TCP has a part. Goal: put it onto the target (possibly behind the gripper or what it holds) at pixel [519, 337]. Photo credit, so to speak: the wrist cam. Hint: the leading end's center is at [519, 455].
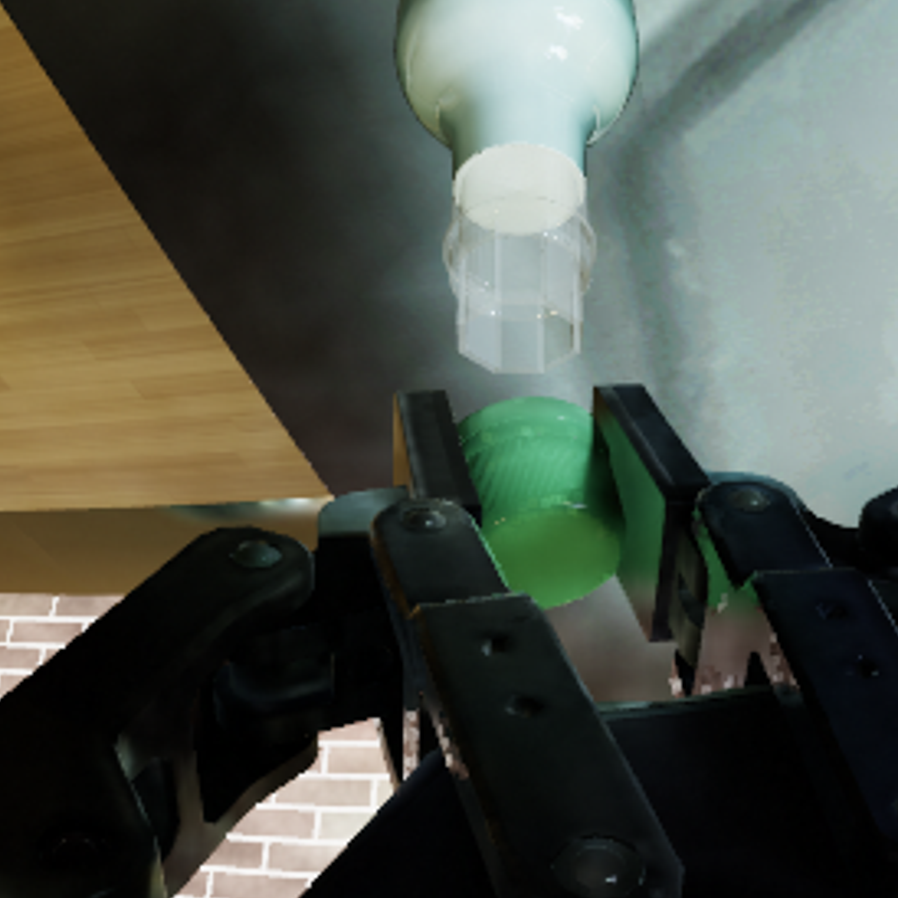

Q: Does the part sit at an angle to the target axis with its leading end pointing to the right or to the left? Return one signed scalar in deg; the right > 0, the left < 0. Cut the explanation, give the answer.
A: -10
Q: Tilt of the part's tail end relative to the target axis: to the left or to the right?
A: Right
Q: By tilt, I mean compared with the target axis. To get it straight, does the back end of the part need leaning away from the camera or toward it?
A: Away from the camera
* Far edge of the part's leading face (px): [521, 508]
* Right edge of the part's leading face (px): [603, 444]
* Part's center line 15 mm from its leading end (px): [537, 536]
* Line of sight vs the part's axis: 50°
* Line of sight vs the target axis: 54°
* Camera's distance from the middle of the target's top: 18.4 cm
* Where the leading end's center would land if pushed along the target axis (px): [520, 336]
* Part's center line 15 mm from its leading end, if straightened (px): [517, 548]
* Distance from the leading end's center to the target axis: 0.4 mm
